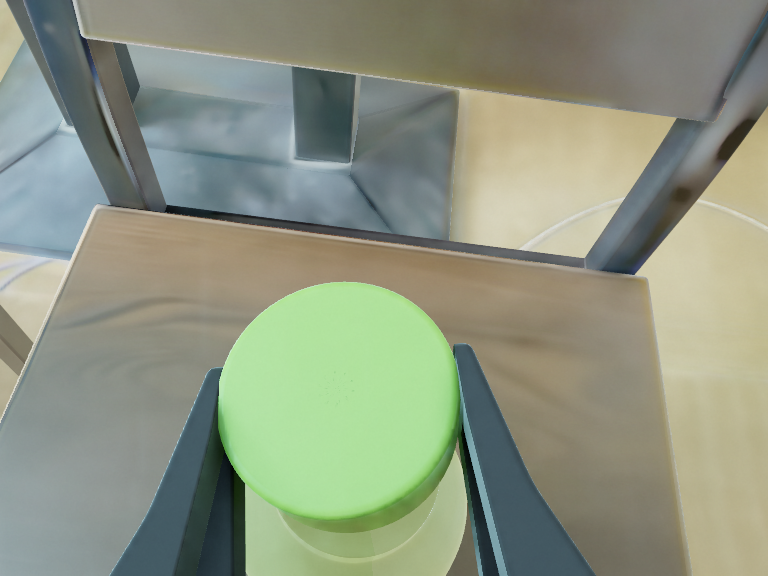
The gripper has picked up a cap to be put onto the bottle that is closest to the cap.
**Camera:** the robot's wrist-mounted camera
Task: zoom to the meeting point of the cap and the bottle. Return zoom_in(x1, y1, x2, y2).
zoom_in(140, 210, 500, 570)
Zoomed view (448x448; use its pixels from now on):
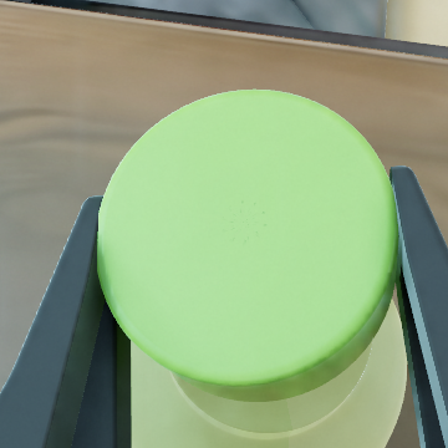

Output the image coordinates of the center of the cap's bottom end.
(262, 260)

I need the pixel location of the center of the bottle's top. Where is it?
(268, 317)

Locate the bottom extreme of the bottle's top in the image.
(266, 433)

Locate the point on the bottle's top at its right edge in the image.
(375, 319)

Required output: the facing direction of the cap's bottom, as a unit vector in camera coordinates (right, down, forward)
[0.08, 0.45, 0.89]

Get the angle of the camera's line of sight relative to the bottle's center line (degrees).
14°

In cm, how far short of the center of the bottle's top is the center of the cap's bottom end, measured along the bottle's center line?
Hard to tell when looking along the axis: probably 0.20 to 1.90 cm. A side view would help.

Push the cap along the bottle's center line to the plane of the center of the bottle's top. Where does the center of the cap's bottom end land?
(258, 283)

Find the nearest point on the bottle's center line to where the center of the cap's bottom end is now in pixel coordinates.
(273, 297)

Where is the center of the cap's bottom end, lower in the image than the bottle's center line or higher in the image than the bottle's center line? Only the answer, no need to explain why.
Higher

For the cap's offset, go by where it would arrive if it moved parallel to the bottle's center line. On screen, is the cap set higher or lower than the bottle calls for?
higher

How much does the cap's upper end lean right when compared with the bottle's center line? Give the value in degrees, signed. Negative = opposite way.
-10

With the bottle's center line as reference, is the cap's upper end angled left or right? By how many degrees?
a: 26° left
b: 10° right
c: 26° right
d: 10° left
d
